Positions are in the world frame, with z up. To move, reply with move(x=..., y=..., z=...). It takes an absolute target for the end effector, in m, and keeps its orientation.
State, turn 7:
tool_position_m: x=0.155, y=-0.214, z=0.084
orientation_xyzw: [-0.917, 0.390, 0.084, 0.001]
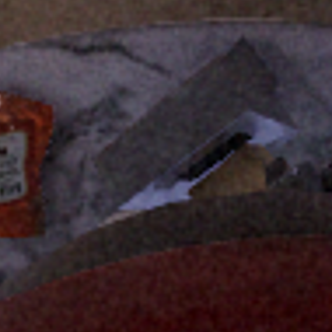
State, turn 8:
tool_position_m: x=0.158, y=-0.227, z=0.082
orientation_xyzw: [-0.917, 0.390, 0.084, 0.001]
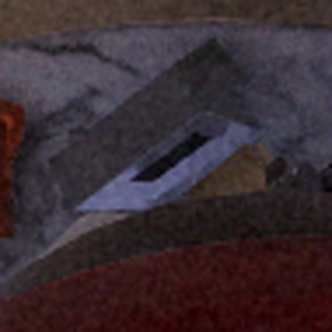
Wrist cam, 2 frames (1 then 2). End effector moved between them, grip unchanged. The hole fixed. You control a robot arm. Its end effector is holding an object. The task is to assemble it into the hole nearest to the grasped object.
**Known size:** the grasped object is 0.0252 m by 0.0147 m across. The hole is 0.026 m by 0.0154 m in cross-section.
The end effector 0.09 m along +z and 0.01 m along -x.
move(x=0.148, y=-0.227, z=0.172)
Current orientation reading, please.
[-0.917, 0.390, 0.084, 0.001]
